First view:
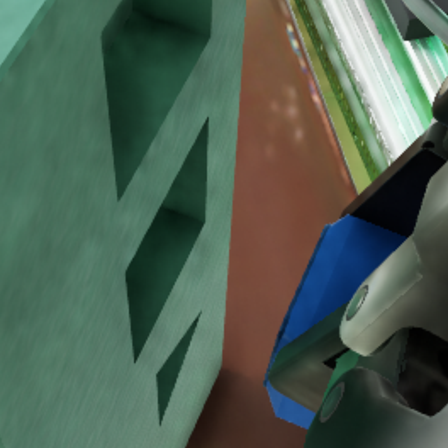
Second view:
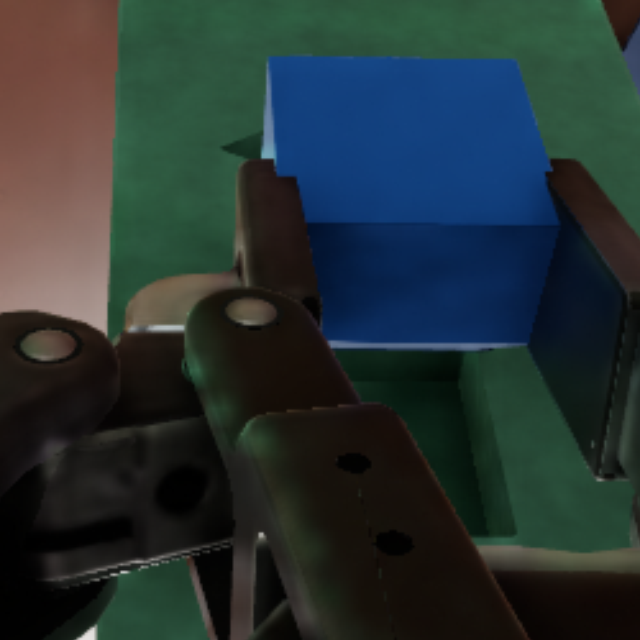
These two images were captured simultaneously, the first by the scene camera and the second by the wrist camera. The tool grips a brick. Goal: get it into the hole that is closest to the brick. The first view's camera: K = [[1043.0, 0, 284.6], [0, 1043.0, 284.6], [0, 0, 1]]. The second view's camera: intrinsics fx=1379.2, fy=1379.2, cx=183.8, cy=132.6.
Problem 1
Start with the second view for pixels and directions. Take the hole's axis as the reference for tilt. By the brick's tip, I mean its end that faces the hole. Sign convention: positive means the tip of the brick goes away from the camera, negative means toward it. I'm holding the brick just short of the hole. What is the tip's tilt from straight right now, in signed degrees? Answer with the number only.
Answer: -3
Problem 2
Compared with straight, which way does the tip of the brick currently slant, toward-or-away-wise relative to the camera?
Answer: Toward the camera
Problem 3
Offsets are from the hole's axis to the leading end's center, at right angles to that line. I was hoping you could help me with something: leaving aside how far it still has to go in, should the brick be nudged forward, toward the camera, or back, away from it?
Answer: forward
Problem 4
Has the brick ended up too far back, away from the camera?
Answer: Yes
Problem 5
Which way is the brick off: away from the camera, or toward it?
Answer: away
